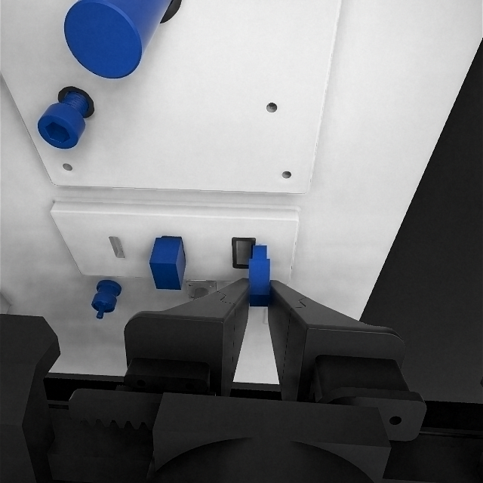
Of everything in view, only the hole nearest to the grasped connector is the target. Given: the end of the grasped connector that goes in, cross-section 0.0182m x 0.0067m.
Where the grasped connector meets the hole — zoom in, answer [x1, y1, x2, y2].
[210, 210, 310, 310]
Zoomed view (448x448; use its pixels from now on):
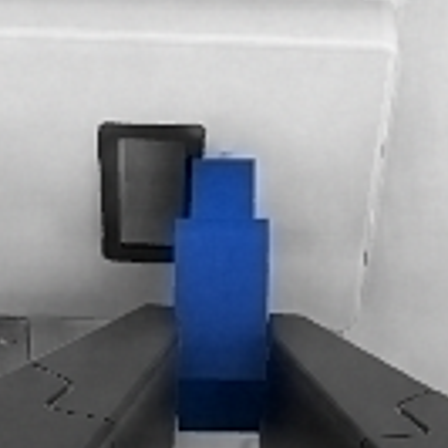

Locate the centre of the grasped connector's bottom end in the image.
(225, 214)

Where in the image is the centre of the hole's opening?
(151, 196)

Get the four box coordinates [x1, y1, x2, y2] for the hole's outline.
[117, 138, 186, 251]

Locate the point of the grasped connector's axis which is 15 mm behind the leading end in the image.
(223, 321)

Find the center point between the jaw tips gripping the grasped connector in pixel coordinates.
(230, 340)

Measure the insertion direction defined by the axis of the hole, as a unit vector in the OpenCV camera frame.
[0.05, -0.75, 0.66]

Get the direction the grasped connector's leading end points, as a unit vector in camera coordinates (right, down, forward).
[0.05, -0.73, 0.68]

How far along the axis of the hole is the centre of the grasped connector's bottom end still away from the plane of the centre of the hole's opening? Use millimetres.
2.3 mm

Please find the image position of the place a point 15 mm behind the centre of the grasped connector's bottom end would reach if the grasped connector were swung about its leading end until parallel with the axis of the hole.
(222, 323)

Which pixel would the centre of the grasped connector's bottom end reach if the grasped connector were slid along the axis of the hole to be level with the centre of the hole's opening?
(226, 198)

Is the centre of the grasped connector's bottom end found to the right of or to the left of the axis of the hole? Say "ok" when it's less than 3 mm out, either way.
right

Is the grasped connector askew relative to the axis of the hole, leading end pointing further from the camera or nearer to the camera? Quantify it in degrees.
1 deg further

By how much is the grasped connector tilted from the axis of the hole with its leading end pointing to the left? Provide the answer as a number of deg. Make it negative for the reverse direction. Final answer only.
0

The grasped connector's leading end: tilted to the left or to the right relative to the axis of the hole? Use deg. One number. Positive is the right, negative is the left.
0

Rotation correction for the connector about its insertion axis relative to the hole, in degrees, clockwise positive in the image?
+4

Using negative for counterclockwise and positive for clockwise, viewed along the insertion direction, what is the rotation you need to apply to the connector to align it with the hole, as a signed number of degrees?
+4°

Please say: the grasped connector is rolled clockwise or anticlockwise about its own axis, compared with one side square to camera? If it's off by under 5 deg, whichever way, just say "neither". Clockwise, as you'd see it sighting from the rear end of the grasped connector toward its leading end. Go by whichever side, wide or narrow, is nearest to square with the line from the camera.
neither
